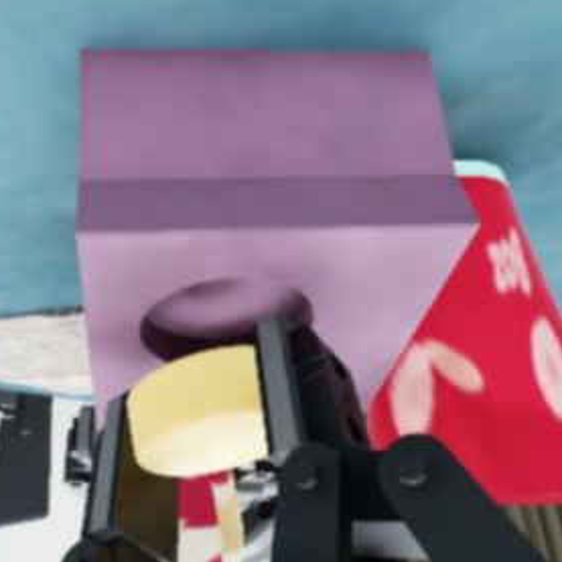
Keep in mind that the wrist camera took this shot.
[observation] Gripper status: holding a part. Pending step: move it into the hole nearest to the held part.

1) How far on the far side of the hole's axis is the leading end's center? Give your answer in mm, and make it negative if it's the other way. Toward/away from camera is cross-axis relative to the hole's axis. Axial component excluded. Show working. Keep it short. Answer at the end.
Leading end at [205, 380], hole at [226, 327]
Gap along the axis ≈ 12.4 mm
Pushed straight in, it lands at [200, 335]
Its miss has a component of 4.9 px to the far side
Scale that way ≈ 2.03 px/mm
Offset = 4.9 / 2.03 = 2.4 mm
=> 2.4
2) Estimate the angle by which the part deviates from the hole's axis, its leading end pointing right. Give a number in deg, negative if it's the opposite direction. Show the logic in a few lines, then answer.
Leading end at [205, 380]
10 mm back along its center line: [215, 420]
If it were straight, that would be at [209, 420]
The difference has a component of 5.6 px right
At about 4.28 px/mm, that's 5.6 / 4.28 = 1.3 mm
Its tail end leans asin(1.3 / 10) = 7° that way, so its leading end points left
=> -7
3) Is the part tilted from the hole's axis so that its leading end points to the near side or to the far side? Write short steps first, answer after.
If it were straight, the part would be seen about 64° from end-on
It's seen about 67° from end-on
Its tail end leans 67 - 64 = 3° to the far side, so its leading end points to the near side
=> near side
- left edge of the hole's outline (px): [140, 338]
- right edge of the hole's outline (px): [314, 317]
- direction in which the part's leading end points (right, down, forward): [-0.20, -0.76, 0.62]
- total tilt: 8 deg
